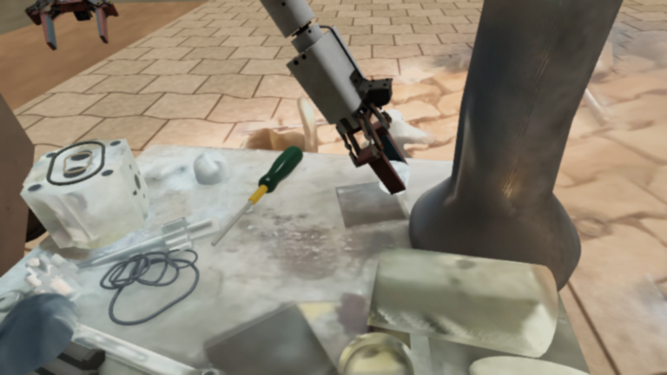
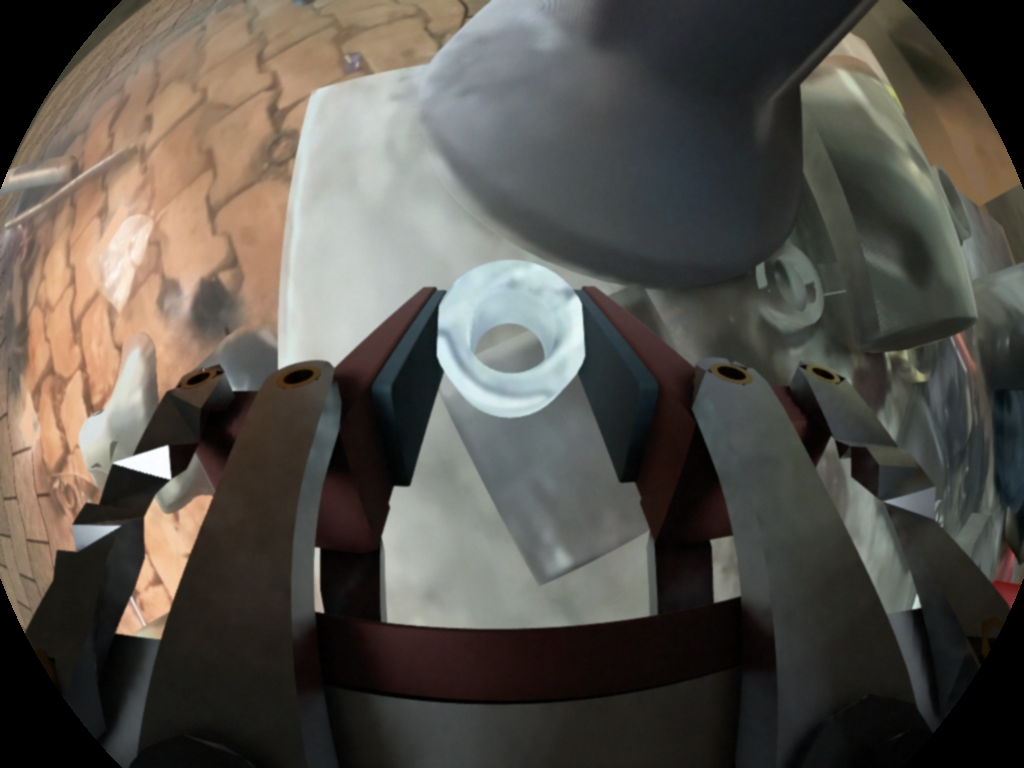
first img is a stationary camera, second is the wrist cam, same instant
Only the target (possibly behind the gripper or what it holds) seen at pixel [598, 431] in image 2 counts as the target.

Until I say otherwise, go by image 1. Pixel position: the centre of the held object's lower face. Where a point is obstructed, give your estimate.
[393, 185]
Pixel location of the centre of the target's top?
[371, 202]
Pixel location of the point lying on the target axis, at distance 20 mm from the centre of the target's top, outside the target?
[371, 190]
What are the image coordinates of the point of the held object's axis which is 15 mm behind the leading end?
[394, 176]
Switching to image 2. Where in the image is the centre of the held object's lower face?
[509, 356]
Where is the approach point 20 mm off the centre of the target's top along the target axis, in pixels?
[616, 432]
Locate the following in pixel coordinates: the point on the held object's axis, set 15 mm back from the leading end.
[510, 343]
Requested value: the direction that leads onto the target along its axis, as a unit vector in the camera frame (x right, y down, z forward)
[-0.04, 0.11, 0.99]
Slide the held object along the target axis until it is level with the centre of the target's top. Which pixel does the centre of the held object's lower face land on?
[508, 361]
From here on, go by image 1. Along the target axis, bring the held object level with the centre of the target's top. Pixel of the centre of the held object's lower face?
[392, 191]
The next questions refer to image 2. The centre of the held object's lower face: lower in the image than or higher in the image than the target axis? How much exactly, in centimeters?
2.37 cm higher
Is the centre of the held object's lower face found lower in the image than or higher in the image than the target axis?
higher
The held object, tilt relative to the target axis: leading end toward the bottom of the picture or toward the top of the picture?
down
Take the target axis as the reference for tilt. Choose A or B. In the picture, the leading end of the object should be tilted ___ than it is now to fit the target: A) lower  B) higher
B
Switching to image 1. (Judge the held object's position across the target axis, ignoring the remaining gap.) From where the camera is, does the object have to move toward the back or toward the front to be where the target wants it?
front
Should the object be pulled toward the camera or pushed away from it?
pulled
